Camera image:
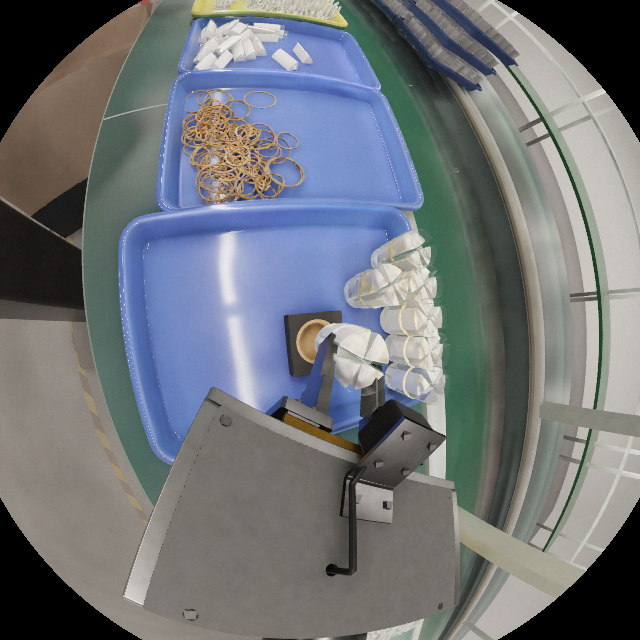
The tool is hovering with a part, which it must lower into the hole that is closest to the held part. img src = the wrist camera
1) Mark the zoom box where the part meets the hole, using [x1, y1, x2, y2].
[250, 240, 420, 410]
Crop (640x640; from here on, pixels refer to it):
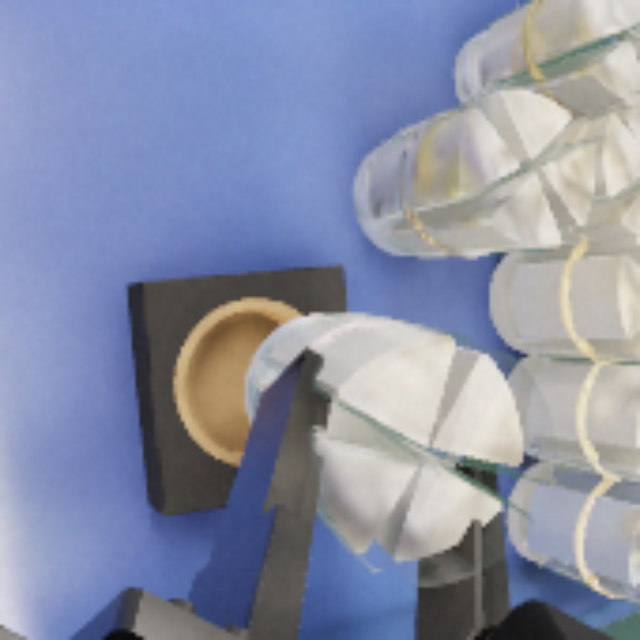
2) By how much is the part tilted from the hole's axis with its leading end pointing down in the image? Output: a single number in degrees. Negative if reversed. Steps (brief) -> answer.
Leading end at [317, 388]
50 mm back along its center line: [390, 432]
If it were straight, that would be at [420, 404]
The difference has a component of 32.7 px down in the image
At about 5.2 px/mm, that's 32.7 / 5.2 = 6.3 mm
Its back end leans asin(6.3 / 50) = 7° that way, so its leading end points up in the image
So: -7
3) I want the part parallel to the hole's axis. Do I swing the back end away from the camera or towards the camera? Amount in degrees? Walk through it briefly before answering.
Leading end at [317, 388]
50 mm back along its center line: [390, 432]
If it were straight, that would be at [420, 404]
The difference has a component of 22.7 px towards the camera
At about 4.52 px/mm, that's 22.7 / 4.52 = 5.0 mm
Its back end leans asin(5.0 / 50) = 6° that way, so its leading end points away from the camera
So: Away, 6°
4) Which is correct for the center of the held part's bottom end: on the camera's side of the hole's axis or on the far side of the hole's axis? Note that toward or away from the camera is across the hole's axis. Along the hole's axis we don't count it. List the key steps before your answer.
Leading end at [317, 388], hole at [256, 383]
Gap along the axis ≈ 33.1 mm
Pushed straight in, it lands at [269, 381]
Its miss has a component of 12.1 px away from the camera
Scale that way ≈ 3.44 px/mm
Offset = 12.1 / 3.44 = 3.5 mm
So: Far side
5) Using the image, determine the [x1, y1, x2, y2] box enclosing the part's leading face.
[243, 313, 388, 461]
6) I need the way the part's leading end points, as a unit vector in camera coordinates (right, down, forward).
[-0.23, -0.08, 0.97]
